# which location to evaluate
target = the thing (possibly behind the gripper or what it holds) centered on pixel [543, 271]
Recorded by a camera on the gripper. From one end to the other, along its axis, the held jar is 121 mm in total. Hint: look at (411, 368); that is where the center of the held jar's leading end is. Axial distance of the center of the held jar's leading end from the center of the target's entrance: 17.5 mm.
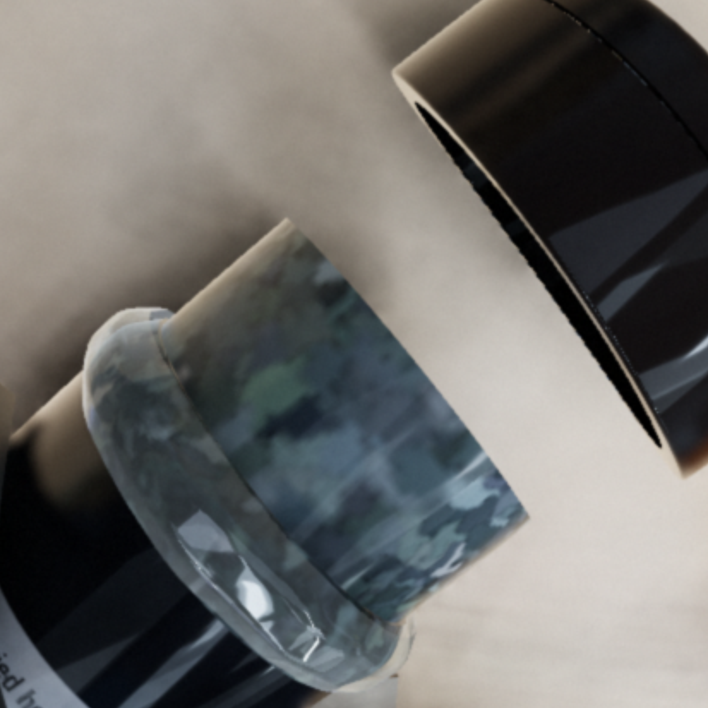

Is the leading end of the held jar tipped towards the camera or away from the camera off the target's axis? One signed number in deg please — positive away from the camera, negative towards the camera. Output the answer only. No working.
11
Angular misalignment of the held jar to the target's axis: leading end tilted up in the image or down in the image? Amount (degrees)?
up, 4°
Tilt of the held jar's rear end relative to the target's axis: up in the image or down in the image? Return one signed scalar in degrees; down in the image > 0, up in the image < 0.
4
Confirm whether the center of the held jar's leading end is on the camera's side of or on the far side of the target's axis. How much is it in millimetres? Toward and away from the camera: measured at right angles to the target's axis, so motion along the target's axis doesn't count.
Can't tell exactly from this view: probably between 2.0 mm to the camera's side and 13.0 mm to the far side. A closer look or another angle would help.
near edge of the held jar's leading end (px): (415, 361)
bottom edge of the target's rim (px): (656, 445)
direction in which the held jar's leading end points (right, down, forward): [0.75, -0.63, -0.22]
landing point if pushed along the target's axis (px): (543, 272)
